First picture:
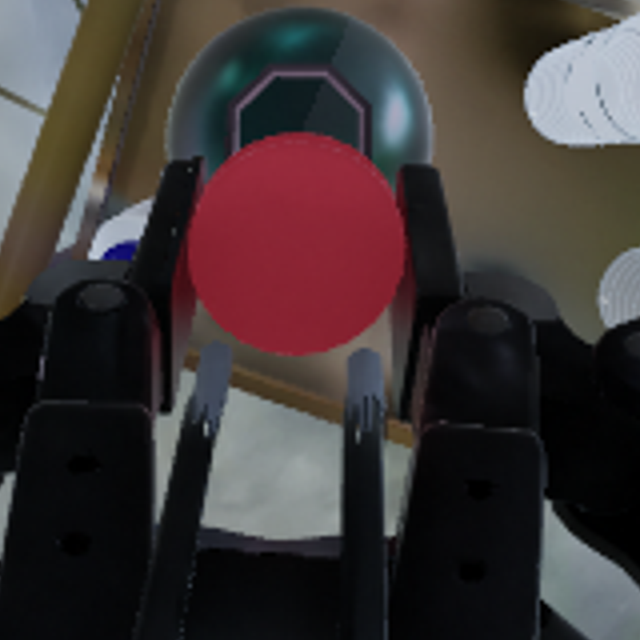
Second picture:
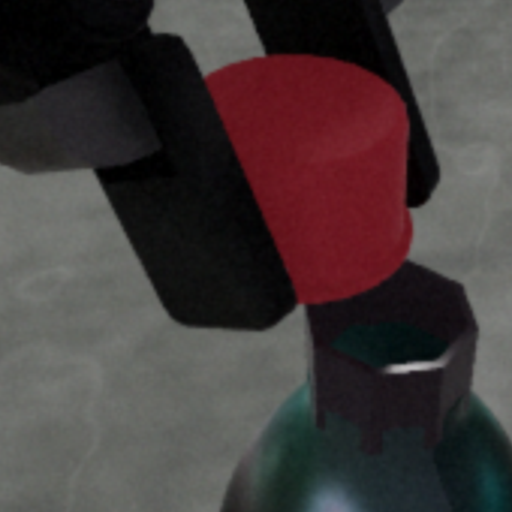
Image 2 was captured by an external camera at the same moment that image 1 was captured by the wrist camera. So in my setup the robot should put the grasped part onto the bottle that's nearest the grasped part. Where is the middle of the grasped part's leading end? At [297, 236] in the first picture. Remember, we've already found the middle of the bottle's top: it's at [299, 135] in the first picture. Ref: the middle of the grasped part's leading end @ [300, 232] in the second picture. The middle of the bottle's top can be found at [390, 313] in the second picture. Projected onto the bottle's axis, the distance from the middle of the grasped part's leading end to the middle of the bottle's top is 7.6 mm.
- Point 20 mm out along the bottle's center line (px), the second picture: [395, 200]
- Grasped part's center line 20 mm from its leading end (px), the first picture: [296, 250]
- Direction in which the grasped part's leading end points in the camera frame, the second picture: [-0.09, 0.71, 0.70]
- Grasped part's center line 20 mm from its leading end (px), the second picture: [295, 111]

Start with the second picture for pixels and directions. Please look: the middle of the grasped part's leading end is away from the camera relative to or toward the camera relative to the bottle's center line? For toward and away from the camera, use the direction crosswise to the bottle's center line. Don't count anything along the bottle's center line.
Away

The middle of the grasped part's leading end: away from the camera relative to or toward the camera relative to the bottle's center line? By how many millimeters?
Away, 9.3 mm
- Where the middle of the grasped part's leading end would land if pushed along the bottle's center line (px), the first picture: [297, 232]
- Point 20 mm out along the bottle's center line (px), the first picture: [298, 134]
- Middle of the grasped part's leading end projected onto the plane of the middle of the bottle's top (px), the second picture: [302, 272]

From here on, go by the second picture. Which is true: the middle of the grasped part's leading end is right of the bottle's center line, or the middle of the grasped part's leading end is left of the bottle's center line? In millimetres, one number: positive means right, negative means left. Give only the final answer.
-13.1

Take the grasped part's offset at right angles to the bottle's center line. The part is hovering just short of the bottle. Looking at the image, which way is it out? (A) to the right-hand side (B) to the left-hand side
B
